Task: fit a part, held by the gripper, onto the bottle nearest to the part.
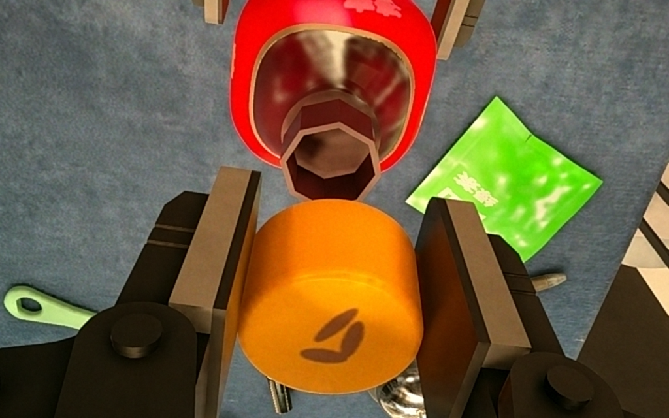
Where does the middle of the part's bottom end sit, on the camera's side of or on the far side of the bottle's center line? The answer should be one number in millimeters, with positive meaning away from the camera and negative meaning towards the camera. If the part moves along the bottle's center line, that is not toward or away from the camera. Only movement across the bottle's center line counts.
-4
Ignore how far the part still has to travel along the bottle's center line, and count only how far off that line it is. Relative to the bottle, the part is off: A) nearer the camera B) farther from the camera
A
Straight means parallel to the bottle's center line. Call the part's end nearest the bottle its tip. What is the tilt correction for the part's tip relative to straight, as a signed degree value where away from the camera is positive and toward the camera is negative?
+5°
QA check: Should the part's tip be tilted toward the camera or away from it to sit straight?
The tip should be tilted 5° away from the camera.
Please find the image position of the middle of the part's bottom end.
(331,264)
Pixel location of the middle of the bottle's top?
(330,168)
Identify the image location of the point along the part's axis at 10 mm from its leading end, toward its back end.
(330,304)
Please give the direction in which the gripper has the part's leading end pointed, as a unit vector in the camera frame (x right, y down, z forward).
[0.01, -0.61, 0.79]
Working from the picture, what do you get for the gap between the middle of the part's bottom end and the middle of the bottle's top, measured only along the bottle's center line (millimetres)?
43
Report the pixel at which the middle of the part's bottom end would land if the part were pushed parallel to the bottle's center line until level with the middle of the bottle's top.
(331,154)
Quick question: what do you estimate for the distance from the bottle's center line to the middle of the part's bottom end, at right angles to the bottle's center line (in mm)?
4
